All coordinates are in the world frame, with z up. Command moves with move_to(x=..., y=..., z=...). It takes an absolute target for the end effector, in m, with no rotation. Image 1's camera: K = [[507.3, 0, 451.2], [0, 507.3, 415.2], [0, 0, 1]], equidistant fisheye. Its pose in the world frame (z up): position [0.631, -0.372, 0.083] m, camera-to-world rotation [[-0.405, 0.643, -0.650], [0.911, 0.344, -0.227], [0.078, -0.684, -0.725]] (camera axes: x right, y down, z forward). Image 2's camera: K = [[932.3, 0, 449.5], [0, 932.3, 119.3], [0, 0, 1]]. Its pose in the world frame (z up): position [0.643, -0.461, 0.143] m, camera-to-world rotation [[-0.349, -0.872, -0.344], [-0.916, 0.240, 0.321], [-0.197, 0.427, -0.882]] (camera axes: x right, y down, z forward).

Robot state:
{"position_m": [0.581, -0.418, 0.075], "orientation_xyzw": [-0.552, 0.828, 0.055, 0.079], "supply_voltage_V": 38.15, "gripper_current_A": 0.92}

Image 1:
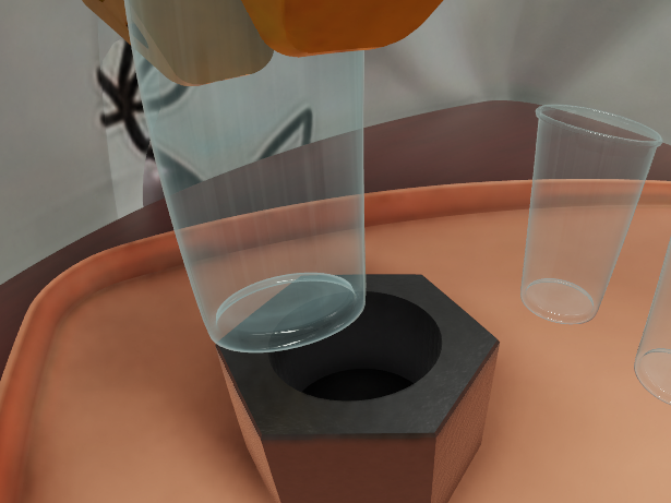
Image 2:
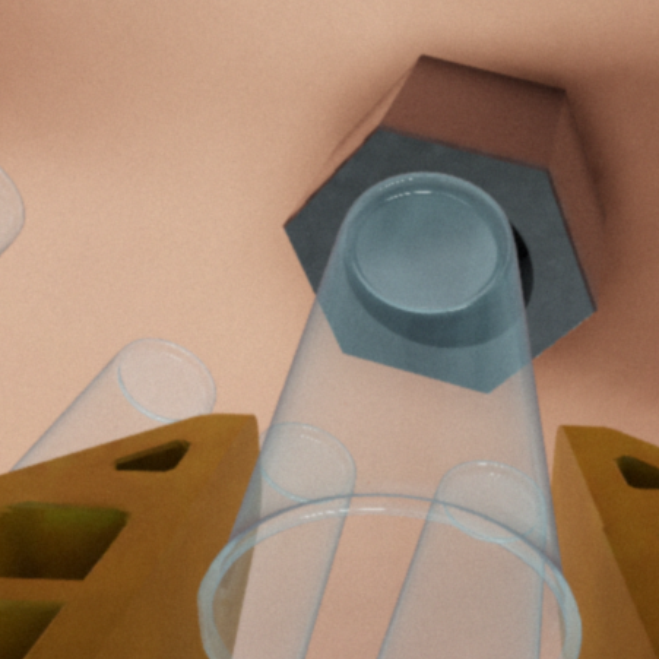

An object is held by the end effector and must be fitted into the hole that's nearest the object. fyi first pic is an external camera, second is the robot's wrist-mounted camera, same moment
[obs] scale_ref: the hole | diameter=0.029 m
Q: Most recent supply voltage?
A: 38.15 V
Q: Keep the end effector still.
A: move_to(x=0.581, y=-0.418, z=0.075)
